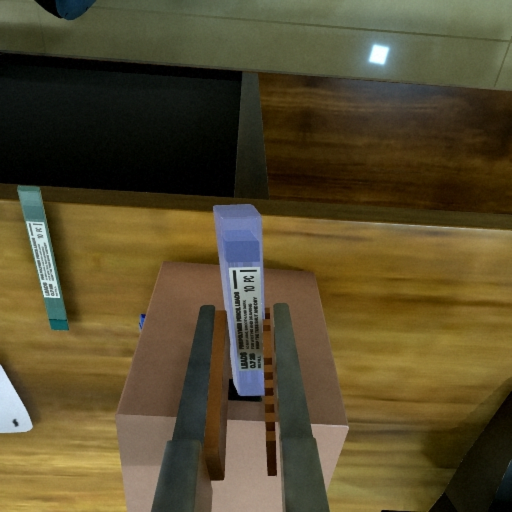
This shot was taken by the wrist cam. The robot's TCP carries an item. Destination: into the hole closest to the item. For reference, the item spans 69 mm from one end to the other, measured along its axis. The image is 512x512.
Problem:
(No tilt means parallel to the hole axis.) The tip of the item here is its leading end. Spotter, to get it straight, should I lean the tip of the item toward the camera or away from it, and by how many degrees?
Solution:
Toward the camera, 8°

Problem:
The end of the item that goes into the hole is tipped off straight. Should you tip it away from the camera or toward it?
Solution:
toward

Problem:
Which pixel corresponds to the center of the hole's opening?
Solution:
x=239, y=389

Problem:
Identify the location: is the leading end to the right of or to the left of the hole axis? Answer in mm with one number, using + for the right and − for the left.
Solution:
3.2

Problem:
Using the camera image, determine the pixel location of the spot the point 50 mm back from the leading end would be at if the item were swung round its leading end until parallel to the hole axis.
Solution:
x=268, y=258

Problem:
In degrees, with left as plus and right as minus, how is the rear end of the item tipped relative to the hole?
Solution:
+7°

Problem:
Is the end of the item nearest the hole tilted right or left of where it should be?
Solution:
right

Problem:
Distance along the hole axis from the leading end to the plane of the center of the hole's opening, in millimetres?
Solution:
4.2 mm

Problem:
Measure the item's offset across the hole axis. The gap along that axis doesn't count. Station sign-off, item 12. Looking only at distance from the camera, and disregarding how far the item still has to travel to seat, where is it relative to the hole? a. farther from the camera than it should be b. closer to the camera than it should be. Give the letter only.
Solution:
b

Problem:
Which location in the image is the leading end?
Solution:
x=250, y=388

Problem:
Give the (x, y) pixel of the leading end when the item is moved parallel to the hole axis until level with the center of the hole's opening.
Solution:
x=248, y=397

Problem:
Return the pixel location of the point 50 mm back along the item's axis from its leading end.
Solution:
x=241, y=273
